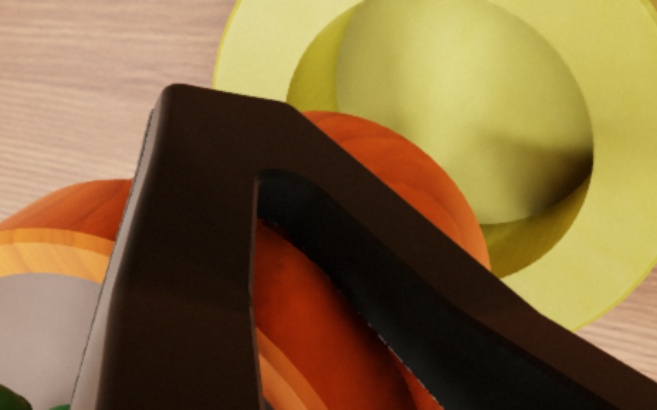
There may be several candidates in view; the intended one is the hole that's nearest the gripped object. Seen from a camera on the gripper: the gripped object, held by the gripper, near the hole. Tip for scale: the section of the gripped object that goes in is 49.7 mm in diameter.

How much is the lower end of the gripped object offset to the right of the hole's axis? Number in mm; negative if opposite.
-3.6

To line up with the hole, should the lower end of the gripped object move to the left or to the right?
Right

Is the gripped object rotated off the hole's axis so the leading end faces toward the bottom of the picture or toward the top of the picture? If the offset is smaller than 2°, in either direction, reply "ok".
ok

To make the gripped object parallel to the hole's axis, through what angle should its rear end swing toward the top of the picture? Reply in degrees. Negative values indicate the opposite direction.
-1.4

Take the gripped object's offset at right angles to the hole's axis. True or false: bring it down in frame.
False

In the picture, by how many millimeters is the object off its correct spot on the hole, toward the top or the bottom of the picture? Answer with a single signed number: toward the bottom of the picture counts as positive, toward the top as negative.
+5.5 mm

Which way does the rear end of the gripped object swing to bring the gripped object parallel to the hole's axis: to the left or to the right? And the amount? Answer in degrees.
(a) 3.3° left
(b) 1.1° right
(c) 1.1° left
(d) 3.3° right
d

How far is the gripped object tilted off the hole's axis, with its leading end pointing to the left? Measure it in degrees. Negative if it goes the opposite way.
-3.3
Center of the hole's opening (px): [429, 147]
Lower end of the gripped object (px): [339, 259]
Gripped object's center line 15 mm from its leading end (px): [292, 308]
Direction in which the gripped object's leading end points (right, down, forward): [0.47, -0.44, 0.76]
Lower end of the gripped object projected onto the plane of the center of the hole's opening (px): [404, 174]
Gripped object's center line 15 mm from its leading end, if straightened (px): [298, 312]
